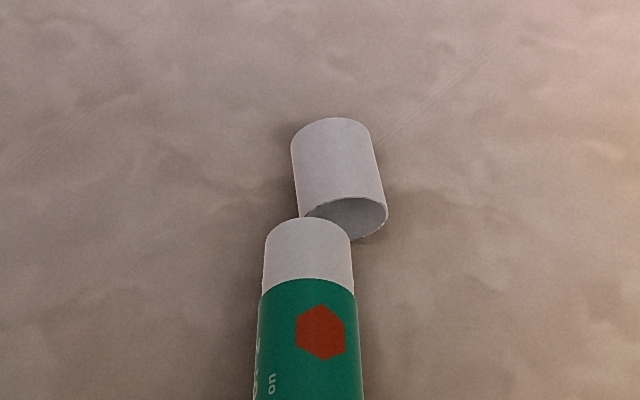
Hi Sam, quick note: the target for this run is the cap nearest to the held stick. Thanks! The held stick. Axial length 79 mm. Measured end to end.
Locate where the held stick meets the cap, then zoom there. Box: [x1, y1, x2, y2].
[170, 90, 480, 400]
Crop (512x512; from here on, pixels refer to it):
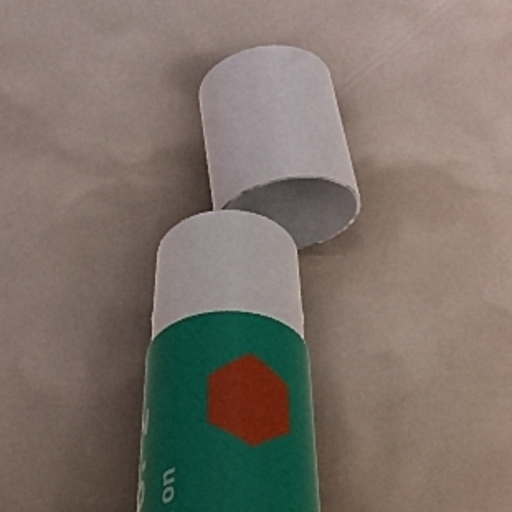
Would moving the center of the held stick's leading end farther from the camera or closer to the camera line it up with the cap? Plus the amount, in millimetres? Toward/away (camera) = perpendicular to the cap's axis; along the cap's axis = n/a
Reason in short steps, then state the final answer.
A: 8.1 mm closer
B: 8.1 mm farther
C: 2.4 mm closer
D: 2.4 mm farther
Leading end at [227, 255], cap at [288, 216]
Gap along the axis ≈ 5.7 mm
Pushed straight in, it lands at [221, 217]
Its miss has a component of 9.4 px closer to the camera
Scale that way ≈ 3.84 px/mm
Offset = 9.4 / 3.84 = 2.4 mm
So: D
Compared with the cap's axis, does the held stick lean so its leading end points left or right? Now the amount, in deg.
6° right
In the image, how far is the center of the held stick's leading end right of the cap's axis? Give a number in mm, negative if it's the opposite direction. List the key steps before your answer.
Leading end at [227, 255], cap at [288, 216]
Gap along the axis ≈ 5.7 mm
Pushed straight in, it lands at [221, 217]
Its miss has a component of 65.9 px left
Scale that way ≈ 7.62 px/mm
Offset = 65.9 / 7.62 = 8.6 mm
So: -8.6
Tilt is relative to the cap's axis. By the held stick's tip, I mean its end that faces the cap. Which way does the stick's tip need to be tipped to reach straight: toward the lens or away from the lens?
Toward the lens, by 12°.
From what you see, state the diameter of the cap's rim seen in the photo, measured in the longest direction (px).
140
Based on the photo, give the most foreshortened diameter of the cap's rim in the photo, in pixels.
69
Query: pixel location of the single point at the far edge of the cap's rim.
[292, 249]
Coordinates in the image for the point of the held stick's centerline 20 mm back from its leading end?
[228, 389]
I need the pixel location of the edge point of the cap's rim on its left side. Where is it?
[219, 227]
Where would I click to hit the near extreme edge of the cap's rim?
[284, 179]
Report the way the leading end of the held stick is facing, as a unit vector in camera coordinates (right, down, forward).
[-0.02, -0.71, 0.70]
